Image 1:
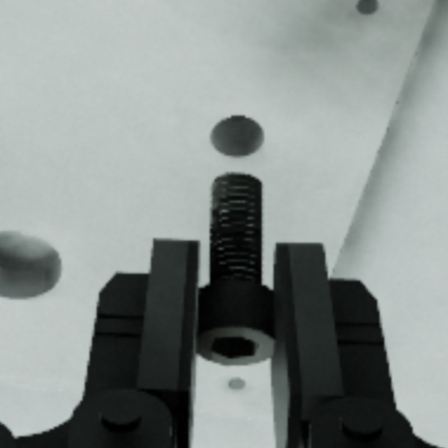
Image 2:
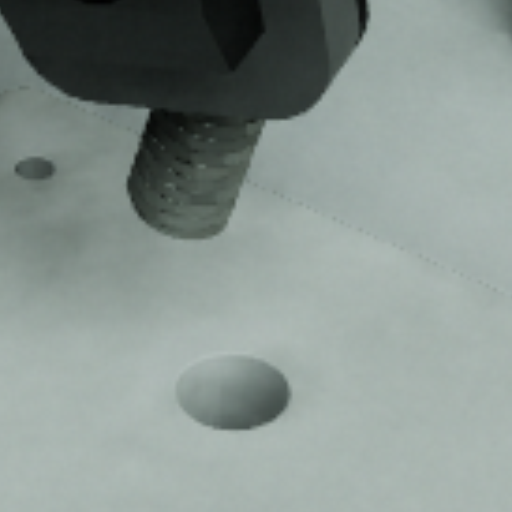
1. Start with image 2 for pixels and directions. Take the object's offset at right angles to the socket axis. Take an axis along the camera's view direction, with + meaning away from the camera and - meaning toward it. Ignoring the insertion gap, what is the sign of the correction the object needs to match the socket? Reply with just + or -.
-

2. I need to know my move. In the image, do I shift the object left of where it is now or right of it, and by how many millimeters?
Right of it, 4.6 mm

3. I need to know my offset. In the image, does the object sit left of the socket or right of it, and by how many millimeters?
Left of it, 4.6 mm

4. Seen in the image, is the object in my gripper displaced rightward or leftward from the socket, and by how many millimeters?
Leftward, 4.6 mm

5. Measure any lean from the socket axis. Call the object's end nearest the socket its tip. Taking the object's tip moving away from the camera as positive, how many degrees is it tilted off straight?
6°

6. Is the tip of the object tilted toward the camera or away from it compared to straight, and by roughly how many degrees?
Away from the camera, 6°

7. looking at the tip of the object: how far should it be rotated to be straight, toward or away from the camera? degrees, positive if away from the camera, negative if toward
-6°

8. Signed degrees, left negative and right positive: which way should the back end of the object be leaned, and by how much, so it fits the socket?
-13°
